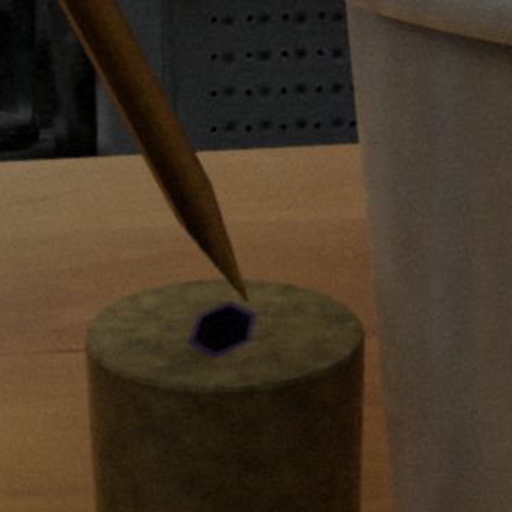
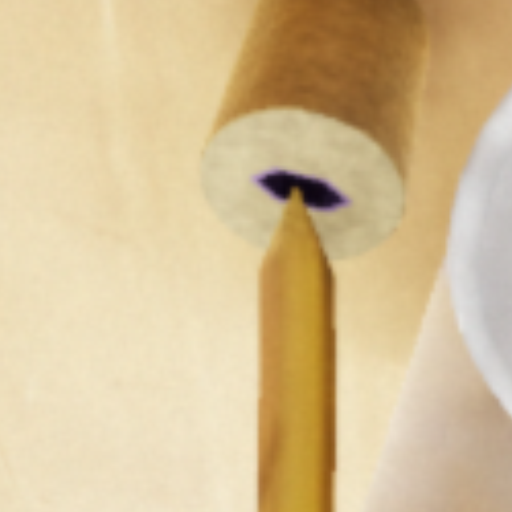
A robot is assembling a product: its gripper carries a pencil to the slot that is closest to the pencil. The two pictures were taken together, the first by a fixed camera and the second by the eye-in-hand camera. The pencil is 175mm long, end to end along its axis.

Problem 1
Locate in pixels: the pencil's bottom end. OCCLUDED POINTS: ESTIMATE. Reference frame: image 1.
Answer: [247, 300]
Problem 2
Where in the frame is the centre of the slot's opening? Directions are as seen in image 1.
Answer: [223, 328]
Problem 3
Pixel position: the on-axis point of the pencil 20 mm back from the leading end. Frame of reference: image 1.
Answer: [178, 171]
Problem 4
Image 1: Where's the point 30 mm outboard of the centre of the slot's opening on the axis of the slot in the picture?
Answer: [219, 93]
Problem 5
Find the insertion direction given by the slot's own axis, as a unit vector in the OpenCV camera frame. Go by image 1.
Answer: [0.05, 0.92, 0.38]
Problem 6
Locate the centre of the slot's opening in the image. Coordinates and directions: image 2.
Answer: [301, 190]
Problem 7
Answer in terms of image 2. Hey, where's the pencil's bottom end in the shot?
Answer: [295, 189]
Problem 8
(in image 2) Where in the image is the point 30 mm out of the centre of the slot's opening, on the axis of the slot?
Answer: [269, 311]
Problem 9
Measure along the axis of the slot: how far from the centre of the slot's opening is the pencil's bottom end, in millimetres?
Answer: 3.5 mm
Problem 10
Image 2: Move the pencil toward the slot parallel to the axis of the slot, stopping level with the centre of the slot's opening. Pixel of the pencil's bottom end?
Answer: [299, 176]
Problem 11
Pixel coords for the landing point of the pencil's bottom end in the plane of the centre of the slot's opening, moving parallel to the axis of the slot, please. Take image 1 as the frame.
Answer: [247, 326]
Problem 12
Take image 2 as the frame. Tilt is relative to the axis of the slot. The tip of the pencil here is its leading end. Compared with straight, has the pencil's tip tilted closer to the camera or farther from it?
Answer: Closer to the camera.
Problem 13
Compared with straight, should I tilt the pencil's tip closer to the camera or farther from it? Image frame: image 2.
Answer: Farther from the camera.
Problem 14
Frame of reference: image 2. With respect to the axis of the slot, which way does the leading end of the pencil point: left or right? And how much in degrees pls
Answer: 13.3° left
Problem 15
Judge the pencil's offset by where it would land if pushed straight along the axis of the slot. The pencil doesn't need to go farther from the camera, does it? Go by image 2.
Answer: Yes, it does.
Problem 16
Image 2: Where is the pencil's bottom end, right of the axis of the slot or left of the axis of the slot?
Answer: Left
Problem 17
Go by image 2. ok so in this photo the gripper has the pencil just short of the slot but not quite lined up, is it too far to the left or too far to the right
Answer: too far to the left
